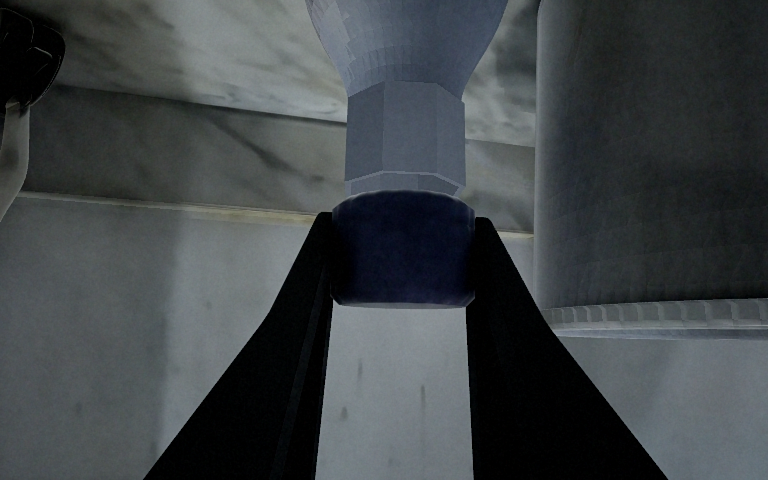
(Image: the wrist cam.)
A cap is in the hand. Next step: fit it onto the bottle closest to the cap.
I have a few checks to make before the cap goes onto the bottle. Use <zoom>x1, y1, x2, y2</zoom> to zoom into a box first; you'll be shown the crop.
<zoom>340, 120, 560, 340</zoom>
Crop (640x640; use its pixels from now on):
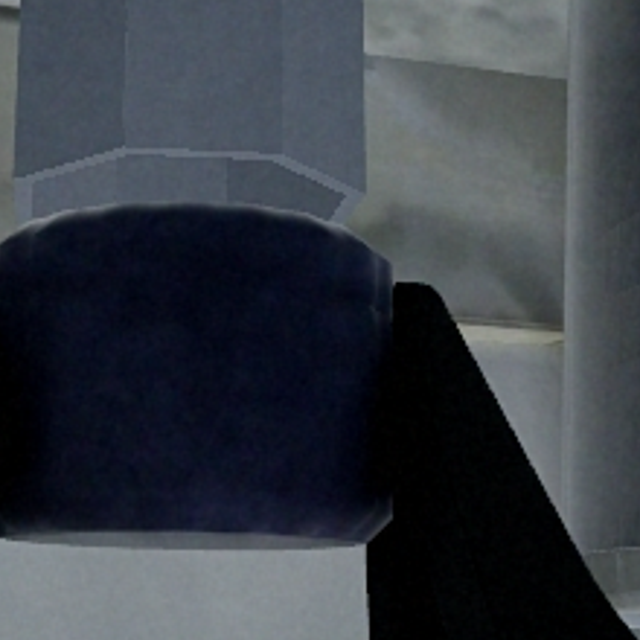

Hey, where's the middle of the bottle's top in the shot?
[183, 209]

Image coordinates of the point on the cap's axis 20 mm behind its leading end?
[180, 492]

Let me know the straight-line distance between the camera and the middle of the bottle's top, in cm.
11.3 cm

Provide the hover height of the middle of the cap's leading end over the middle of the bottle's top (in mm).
2 mm

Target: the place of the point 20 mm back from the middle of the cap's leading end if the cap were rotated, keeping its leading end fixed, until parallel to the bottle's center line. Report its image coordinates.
[179, 491]

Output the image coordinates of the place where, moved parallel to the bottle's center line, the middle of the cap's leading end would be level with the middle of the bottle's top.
[184, 225]

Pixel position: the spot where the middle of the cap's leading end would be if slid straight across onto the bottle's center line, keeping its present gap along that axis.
[182, 238]

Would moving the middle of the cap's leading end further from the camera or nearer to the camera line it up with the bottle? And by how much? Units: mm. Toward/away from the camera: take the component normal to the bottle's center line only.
nearer, 4 mm

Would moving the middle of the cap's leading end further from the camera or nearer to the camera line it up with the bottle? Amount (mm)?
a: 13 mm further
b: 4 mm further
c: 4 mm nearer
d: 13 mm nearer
c

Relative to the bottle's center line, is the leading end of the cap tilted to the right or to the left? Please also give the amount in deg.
left, 0.3°
